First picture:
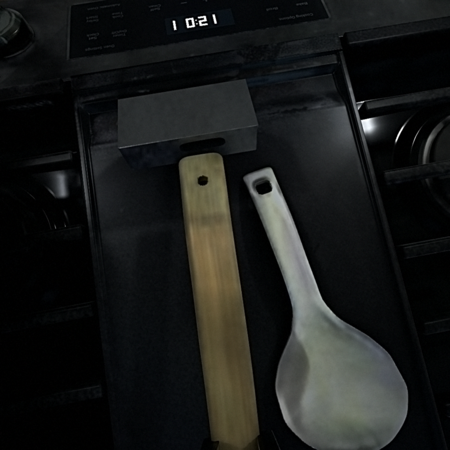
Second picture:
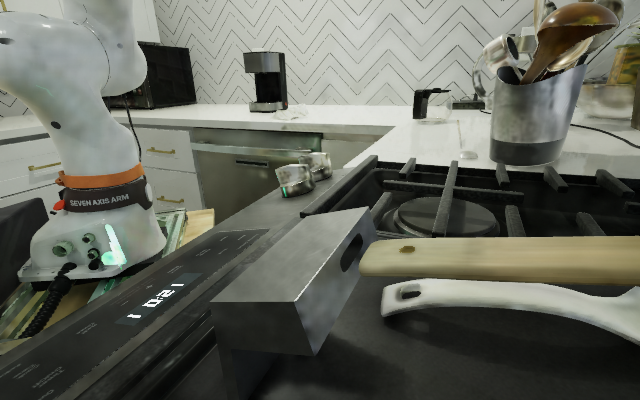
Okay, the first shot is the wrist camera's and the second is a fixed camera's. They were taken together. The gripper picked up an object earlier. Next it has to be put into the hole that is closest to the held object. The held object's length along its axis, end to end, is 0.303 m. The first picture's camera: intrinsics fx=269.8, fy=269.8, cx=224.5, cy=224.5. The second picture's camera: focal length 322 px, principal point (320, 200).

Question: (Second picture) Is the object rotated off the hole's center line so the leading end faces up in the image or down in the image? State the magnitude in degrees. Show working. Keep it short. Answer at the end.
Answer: Leading end at (366, 257)
50 mm back along its center line: (499, 256)
If it were straight, that would be at (497, 247)
The difference has a component of 9.2 px down in the image
At about 2.9 px/mm, that's 9.2 / 2.9 = 3.2 mm
Its back end leans asin(3.2 / 50) = 4° that way, so its leading end points up in the image
Answer: 4° up

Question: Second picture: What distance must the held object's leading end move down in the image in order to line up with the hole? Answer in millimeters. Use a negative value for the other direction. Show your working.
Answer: Leading end at (366, 257), hole at (352, 251)
Gap along the axis ≈ 7.0 mm
Pushed straight in, it lands at (351, 258)
Its miss has a component of 7.4 px down in the image
Scale that way ≈ 2.29 px/mm
Offset = 7.4 / 2.29 = 3.2 mm
Answer: -3.2

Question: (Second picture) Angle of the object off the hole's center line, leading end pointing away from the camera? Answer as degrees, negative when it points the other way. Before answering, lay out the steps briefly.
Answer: If it were straight, the object would be seen about 67° from end-on
It's seen about 68° from end-on
Its back end leans 68 - 67 = 1° away from the camera, so its leading end points towards the camera
Answer: -1
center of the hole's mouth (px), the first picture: (202, 144)
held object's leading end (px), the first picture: (200, 157)
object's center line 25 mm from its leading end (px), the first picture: (205, 194)
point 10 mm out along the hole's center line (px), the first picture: (204, 157)
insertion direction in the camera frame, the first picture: [-0.16, -0.90, 0.41]
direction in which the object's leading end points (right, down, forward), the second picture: [-0.87, 0.09, 0.49]
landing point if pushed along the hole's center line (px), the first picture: (198, 147)

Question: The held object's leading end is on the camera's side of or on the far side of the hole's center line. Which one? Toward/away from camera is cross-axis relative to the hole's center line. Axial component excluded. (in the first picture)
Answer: far side

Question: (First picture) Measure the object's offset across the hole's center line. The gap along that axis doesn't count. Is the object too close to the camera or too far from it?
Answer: Too far
